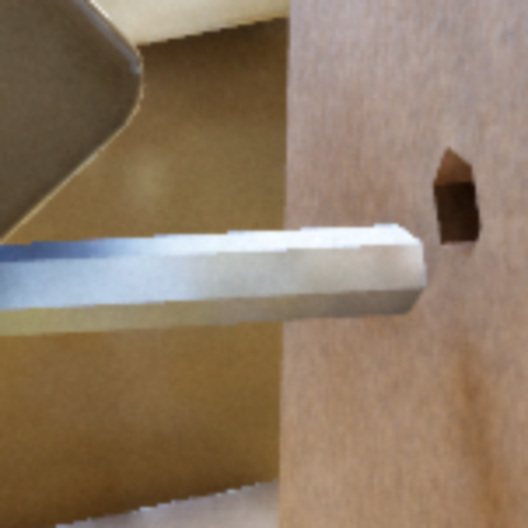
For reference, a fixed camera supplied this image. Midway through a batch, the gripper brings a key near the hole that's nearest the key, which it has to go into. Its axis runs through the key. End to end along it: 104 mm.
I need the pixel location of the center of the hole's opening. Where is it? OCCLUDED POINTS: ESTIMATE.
(456, 206)
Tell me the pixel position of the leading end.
(405, 269)
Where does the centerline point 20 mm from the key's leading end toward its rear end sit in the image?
(85, 285)
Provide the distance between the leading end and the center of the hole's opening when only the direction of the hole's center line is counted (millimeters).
2.3 mm
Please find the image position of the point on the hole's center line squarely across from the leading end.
(416, 210)
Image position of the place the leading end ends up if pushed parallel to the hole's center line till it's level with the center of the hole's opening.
(444, 265)
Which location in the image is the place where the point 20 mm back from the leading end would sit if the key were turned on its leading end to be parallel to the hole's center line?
(74, 304)
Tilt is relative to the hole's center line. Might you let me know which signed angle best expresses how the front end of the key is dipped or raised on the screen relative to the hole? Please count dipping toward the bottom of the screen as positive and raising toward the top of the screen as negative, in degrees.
+3°
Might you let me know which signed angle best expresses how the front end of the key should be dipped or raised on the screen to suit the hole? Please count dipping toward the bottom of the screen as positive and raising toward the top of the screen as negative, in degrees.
-3°
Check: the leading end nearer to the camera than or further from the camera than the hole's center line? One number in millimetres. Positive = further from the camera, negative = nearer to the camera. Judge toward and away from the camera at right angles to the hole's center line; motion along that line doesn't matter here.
2.8
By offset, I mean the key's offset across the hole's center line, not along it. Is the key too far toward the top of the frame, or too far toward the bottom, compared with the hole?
Too far toward the bottom
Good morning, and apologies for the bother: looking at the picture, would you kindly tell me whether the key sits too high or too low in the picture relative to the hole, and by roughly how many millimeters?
Too low, by 3.4 mm
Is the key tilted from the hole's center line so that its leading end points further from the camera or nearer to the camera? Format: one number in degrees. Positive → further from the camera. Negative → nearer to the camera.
9
